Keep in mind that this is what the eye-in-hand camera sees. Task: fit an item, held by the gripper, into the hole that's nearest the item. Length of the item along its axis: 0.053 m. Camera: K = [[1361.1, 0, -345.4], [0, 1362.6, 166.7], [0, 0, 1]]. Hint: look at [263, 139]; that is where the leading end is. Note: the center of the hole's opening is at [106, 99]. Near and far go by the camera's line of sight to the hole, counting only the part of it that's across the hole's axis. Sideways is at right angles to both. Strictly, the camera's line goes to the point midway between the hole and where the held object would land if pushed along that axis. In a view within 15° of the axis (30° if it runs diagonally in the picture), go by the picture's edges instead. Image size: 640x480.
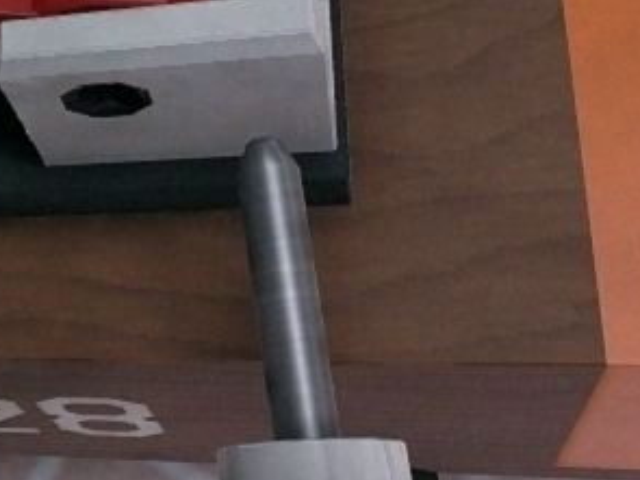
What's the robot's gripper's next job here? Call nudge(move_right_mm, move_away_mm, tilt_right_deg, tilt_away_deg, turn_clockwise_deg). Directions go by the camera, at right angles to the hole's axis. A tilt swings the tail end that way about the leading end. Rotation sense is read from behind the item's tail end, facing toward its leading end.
nudge(-13.2, 3.4, -6, -6, 0)

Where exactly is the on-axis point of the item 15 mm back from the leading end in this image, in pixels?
[288, 310]

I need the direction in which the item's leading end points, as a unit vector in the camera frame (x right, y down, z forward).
[-0.02, -0.96, 0.28]

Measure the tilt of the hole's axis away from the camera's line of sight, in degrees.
66.3

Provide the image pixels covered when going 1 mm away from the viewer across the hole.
4.3

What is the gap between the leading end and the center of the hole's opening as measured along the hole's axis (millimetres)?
6

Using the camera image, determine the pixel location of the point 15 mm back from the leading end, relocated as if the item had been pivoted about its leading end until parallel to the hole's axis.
[268, 306]

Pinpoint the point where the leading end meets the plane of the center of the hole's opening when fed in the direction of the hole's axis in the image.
[260, 79]

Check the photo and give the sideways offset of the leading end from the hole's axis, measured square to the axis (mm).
14
